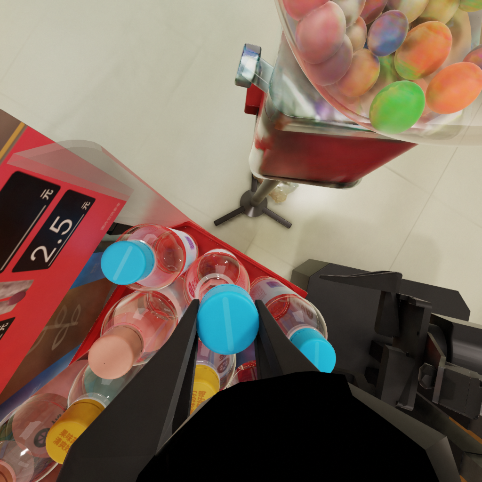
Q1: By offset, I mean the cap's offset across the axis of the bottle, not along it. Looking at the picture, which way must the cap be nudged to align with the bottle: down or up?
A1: Down
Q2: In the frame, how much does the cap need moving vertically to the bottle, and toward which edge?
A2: 2.3 mm, toward the bottom edge
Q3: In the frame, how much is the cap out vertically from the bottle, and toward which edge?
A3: 2.3 mm, toward the top edge
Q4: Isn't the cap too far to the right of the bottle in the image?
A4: Yes
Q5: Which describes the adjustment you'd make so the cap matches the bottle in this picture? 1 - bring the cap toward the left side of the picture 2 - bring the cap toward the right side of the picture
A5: 1
